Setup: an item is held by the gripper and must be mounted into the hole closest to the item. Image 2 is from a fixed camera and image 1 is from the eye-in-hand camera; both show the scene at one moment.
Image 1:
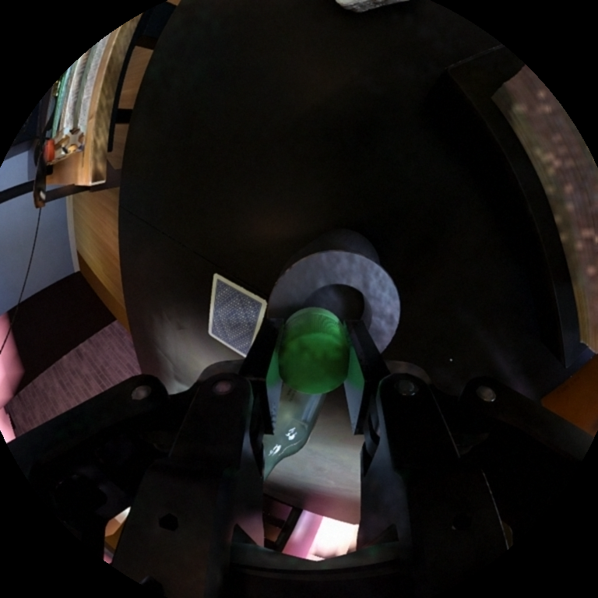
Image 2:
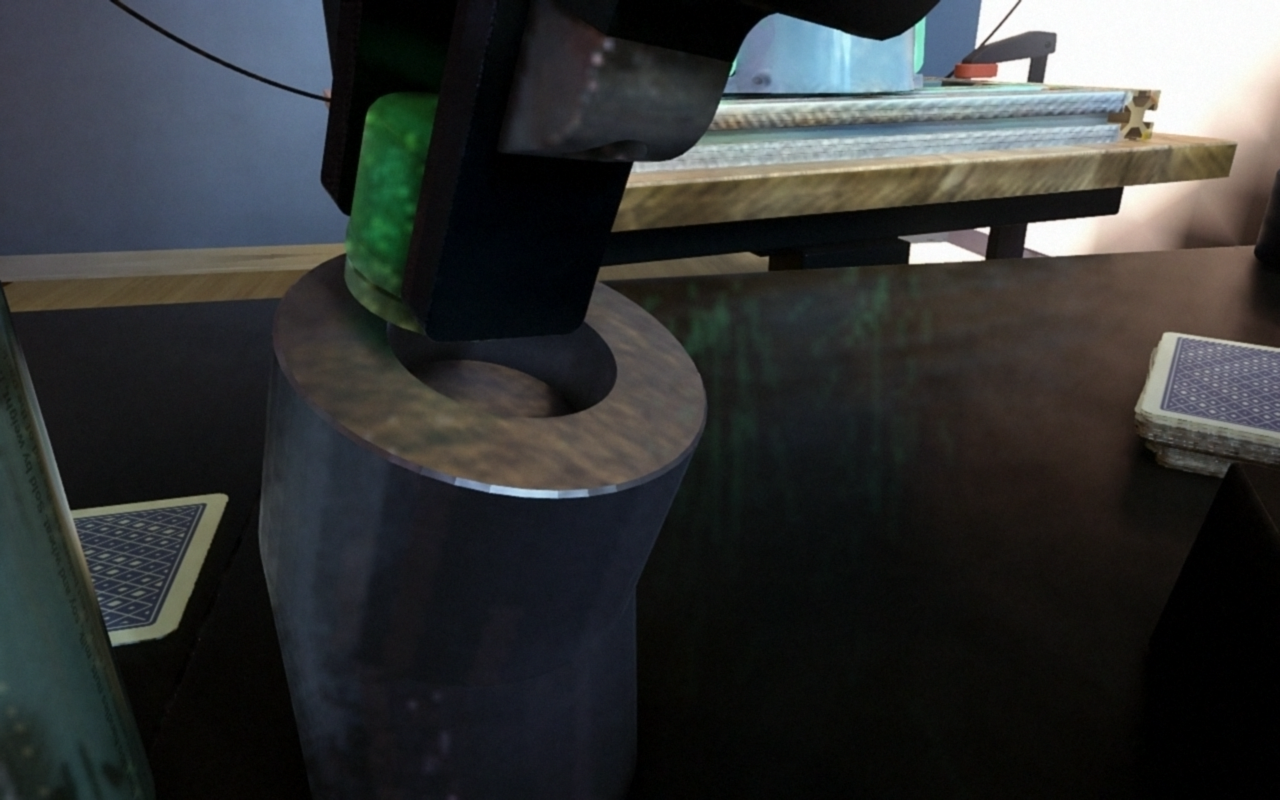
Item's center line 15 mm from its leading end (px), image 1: [313, 355]
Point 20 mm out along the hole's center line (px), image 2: [540, 208]
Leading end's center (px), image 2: [441, 290]
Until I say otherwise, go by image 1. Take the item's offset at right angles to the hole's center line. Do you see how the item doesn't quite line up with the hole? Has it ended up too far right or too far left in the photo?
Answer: It's ended up too far left.
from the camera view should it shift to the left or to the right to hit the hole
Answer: to the right
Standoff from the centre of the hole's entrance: 0.29 cm
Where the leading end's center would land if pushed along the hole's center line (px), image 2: [438, 309]
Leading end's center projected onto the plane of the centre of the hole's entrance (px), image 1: [313, 332]
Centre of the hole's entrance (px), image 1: [335, 319]
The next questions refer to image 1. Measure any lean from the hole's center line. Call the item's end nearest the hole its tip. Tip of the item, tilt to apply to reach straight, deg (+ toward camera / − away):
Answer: 1.7°
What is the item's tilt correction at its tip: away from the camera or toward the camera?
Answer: The tip needs 1.7° toward the camera.
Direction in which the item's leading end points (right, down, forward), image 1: [0.04, -0.31, 0.95]
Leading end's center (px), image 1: [313, 335]
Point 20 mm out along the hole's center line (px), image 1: [342, 345]
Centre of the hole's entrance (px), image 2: [506, 344]
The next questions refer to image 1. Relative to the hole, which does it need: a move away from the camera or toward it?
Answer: toward
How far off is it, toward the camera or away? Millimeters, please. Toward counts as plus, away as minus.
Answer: -4.0 mm
